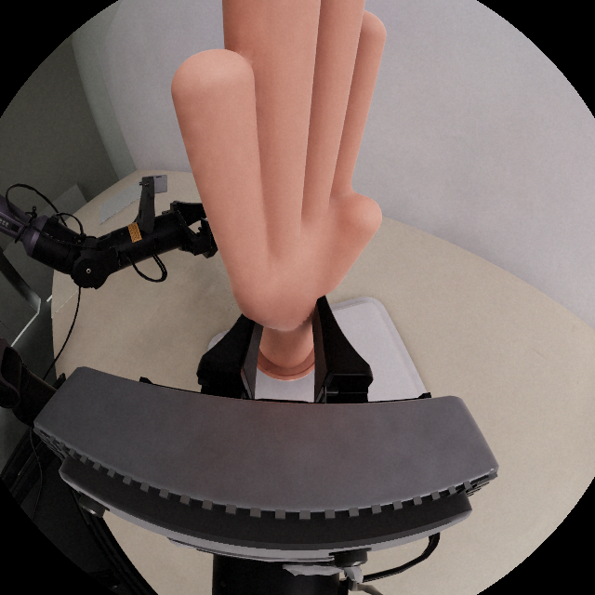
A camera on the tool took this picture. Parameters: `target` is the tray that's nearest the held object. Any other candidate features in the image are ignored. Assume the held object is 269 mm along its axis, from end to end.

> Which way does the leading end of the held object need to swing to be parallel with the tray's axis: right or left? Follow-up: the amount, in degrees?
Right, 4 deg
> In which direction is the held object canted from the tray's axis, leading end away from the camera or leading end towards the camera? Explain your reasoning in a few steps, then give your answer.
Leading end at (286, 345)
50 mm back along its center line: (285, 332)
If it were straight, that would be at (277, 318)
The difference has a component of 14.1 px towards the camera
At about 0.95 px/mm, that's 14.1 / 0.95 = 14.8 mm
Its rear end leans asin(14.8 / 50) = 17° that way, so its leading end points away from the camera
Answer: Away
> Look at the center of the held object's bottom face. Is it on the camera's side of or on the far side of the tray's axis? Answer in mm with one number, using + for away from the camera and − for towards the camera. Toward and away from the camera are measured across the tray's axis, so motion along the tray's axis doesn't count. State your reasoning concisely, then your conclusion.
Leading end at (286, 345), tray at (307, 372)
Gap along the axis ≈ 36.7 mm
Pushed straight on, it lands at (291, 360)
Its miss has a component of 16.1 px away from the camera
Scale that way ≈ 0.78 px/mm
Offset = 16.1 / 0.78 = 20.6 mm
Answer: 20.6
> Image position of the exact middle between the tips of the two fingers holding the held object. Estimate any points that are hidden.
(289, 300)
